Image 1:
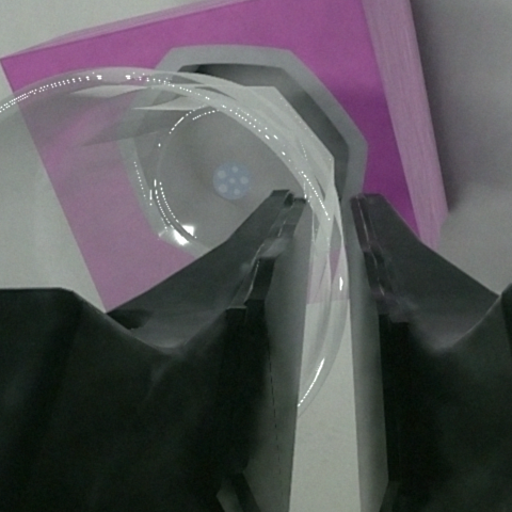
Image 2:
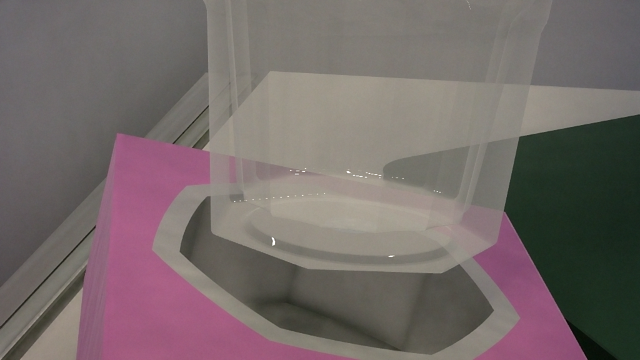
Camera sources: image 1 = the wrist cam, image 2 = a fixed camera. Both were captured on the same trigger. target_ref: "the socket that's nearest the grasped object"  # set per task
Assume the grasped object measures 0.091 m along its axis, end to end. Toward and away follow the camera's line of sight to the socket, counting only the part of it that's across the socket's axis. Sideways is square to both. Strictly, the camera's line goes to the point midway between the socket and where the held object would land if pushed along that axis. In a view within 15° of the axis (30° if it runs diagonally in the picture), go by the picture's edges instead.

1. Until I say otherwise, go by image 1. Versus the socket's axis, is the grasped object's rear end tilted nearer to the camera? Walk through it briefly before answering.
Leading end at (233, 179)
50 mm back along its center line: (188, 225)
If it were straight, that would be at (166, 260)
The difference has a component of 37.5 px nearer to the camera
At about 3.25 px/mm, that's 37.5 / 3.25 = 11.5 mm
Its rear end leans asin(11.5 / 50) = 13° that way, so its leading end points further from the camera
Answer: Yes
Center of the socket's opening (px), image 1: (240, 166)
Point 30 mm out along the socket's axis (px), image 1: (207, 206)
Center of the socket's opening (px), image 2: (336, 264)
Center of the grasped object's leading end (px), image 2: (350, 231)
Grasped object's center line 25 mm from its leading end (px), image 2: (360, 124)
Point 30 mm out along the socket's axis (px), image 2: (371, 147)
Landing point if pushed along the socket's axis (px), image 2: (340, 264)
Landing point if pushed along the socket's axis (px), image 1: (242, 168)
